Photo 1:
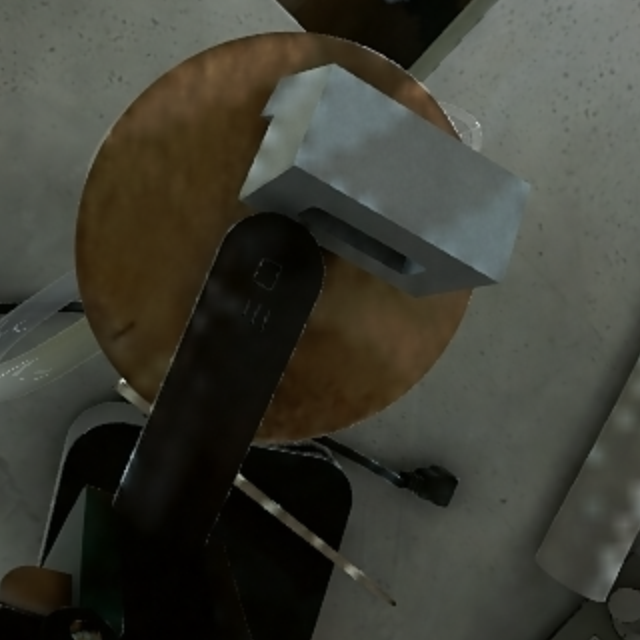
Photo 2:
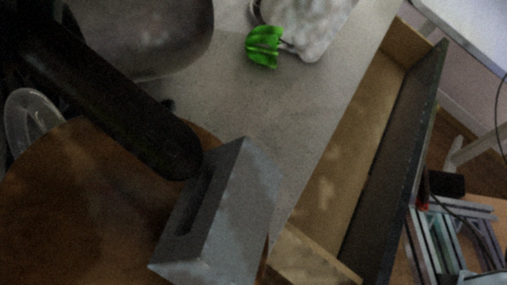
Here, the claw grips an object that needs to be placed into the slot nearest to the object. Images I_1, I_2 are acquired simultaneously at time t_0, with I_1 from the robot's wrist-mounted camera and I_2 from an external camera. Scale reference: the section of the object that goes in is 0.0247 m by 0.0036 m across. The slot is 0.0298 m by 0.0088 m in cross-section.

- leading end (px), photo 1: (292, 220)
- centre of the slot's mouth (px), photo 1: (362, 242)
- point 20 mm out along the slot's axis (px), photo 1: (331, 325)
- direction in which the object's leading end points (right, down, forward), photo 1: [0.42, -0.88, 0.22]
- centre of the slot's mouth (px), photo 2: (196, 198)
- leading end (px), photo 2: (198, 169)
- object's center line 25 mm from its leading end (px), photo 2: (148, 128)
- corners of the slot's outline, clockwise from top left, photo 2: (202, 169), (218, 163), (189, 234), (172, 237)
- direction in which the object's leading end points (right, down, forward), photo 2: [0.67, 0.62, 0.42]
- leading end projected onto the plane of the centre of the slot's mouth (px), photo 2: (200, 170)
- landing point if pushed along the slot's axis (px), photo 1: (293, 216)
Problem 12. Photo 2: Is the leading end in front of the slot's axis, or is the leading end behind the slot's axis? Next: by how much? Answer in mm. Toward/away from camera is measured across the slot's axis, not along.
12.8 mm behind
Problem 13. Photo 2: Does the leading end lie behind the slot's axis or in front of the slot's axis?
behind
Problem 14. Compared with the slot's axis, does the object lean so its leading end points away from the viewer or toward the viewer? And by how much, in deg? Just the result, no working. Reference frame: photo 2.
3° toward
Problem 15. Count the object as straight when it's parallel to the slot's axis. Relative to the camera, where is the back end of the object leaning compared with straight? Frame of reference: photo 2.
Away from the camera
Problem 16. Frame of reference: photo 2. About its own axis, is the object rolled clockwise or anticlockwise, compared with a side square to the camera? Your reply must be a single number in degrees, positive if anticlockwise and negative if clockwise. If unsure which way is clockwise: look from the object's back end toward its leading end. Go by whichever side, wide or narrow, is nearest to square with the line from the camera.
36
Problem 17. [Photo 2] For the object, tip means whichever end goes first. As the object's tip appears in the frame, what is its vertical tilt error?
Tip tilted up
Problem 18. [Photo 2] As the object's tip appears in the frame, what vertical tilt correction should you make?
Tip tilted down
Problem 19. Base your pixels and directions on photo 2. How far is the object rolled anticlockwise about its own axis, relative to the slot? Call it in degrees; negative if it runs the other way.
0
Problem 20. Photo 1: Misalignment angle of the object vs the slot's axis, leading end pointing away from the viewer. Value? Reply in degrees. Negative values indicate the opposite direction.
-3
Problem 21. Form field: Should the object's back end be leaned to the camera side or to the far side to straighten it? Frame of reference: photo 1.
The back end should be leaned 3° to the camera side.
